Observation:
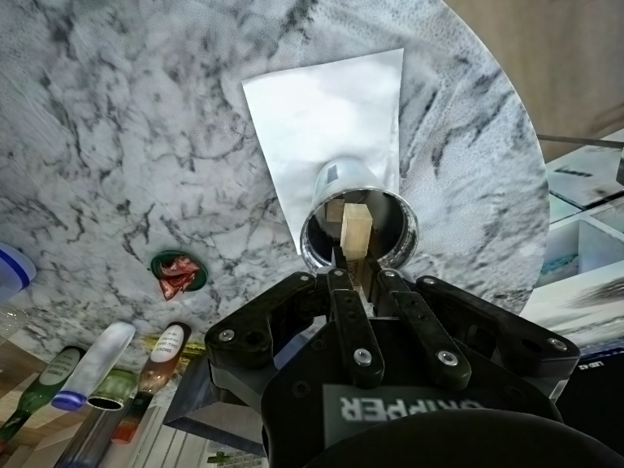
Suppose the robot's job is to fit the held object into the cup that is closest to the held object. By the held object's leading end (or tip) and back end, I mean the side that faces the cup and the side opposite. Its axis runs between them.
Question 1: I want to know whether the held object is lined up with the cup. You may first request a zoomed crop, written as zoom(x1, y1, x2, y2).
zoom(230, 70, 480, 320)
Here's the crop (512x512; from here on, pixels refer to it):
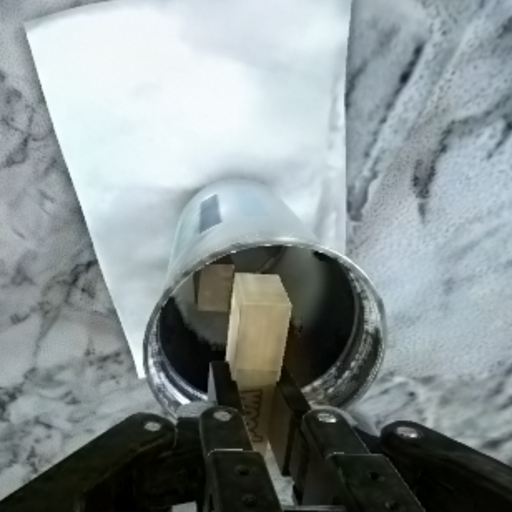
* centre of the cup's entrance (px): [263, 357]
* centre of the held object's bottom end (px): [244, 367]
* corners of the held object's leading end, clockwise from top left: [234, 272], [278, 274], [252, 446], [216, 444]
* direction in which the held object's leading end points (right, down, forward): [0.04, -0.47, 0.88]
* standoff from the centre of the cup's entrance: 10.9 mm
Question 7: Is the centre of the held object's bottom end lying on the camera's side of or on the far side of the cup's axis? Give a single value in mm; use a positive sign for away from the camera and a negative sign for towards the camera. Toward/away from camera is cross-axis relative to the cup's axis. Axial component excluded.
-5.4
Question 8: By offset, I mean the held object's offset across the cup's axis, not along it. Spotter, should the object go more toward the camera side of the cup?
No
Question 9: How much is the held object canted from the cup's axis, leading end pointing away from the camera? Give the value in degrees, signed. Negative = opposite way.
7
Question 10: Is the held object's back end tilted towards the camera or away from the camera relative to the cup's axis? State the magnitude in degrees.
7° towards
